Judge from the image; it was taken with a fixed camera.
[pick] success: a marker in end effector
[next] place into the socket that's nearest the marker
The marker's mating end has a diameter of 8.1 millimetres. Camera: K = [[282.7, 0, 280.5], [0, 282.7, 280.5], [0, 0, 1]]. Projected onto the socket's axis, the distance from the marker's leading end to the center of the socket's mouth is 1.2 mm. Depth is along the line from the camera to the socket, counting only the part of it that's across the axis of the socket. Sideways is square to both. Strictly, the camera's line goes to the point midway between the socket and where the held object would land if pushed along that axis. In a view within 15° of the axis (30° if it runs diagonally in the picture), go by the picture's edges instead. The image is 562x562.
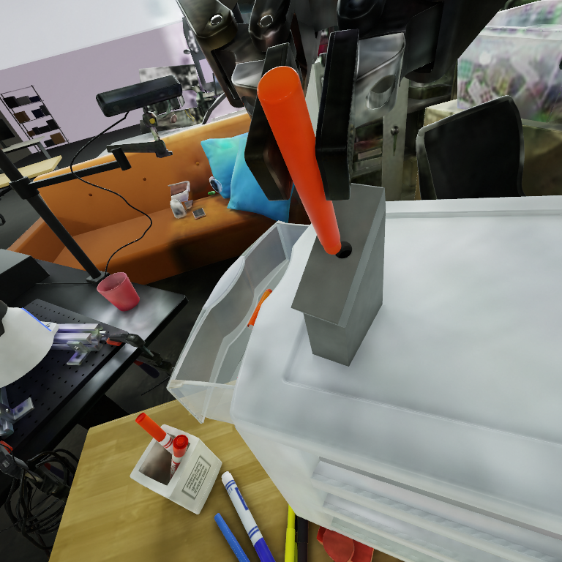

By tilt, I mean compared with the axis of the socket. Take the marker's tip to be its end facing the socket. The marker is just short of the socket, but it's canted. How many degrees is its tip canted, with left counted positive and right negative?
+4°

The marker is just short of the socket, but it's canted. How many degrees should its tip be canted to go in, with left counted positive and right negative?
-4°

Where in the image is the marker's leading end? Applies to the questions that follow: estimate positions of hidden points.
[334, 252]

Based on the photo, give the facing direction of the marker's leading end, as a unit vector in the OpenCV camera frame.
[0.29, 0.23, 0.93]

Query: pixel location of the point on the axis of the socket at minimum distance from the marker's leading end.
[342, 248]

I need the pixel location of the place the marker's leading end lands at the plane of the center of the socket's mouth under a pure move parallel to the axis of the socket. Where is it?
[335, 253]
